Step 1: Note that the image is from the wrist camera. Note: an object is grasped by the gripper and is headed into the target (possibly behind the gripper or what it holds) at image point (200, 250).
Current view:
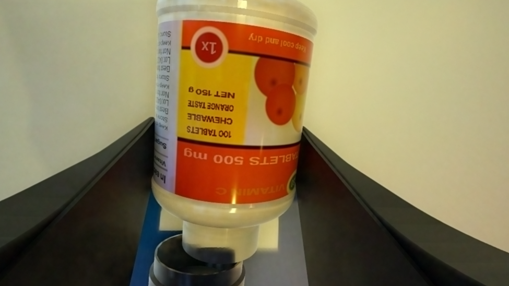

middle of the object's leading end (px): (220, 241)
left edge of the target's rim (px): (157, 248)
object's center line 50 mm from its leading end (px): (230, 126)
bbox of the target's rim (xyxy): [156, 232, 241, 273]
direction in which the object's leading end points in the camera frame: [-0.10, 0.97, 0.21]
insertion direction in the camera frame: [-0.11, 0.99, 0.13]
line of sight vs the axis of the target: 63°
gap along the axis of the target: 3.7 mm
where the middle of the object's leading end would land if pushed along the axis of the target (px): (219, 249)

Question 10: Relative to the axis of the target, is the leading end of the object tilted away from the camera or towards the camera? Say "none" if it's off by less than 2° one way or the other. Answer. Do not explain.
away

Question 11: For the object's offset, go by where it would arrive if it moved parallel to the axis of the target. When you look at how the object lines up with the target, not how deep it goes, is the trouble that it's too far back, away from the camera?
Yes
